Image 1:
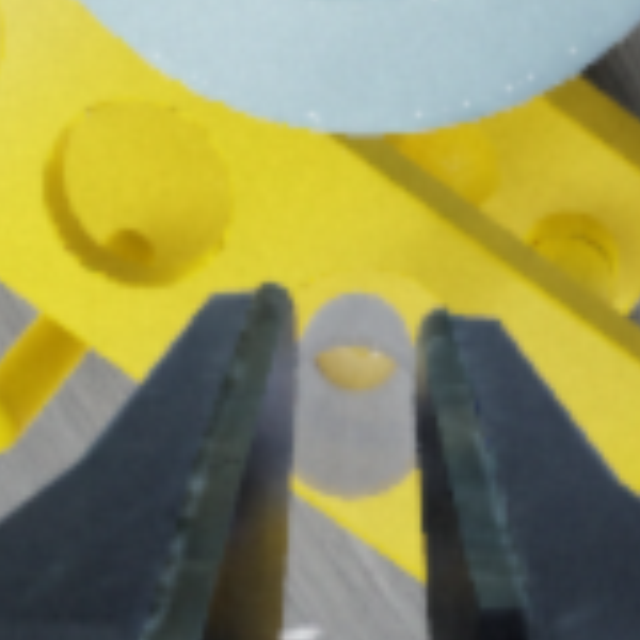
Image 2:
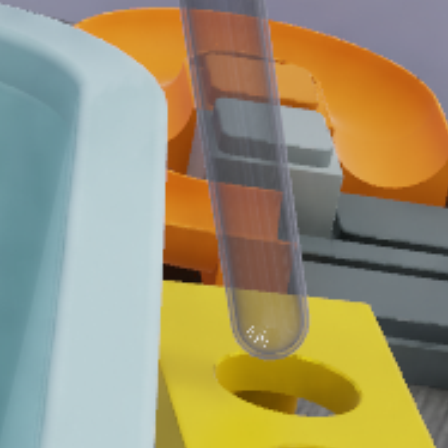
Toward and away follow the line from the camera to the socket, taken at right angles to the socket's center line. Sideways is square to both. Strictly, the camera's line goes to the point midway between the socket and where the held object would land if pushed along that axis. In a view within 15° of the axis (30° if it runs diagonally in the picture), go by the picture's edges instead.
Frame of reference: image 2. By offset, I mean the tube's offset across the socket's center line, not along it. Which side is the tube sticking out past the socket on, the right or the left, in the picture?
left

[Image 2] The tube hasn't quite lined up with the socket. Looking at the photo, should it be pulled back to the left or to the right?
It should be pulled back to the right.

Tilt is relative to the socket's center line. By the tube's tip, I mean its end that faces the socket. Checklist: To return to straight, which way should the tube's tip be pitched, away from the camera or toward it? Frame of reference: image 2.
The tip should be pitched 7.6° toward the camera.

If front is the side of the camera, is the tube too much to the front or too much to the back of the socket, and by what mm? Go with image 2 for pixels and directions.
Too much to the front, 3.4 mm.

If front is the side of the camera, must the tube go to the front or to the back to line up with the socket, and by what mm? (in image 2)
To the back, 3.4 mm.

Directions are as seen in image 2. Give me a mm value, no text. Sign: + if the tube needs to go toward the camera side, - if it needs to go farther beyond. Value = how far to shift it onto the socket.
-3.4

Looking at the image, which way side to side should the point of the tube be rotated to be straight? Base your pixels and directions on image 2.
Left

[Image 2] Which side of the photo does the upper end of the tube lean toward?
The left.
